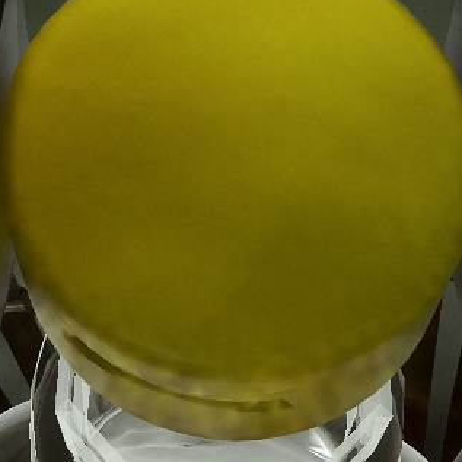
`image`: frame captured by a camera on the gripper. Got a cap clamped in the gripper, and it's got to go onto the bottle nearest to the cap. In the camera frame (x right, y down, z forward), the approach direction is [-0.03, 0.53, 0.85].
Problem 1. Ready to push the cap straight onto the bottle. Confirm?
Not yet. Shift the cap 7.6 mm toward the camera. Then push it straight on.
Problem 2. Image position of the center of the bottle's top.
(223, 343)
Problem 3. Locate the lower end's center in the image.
(231, 223)
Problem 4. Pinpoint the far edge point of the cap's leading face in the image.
(253, 42)
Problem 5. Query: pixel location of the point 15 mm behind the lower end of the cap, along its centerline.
(238, 141)
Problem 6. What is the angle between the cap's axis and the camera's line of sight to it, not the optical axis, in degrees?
23 degrees
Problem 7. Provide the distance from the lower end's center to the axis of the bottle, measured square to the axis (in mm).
7.6 mm
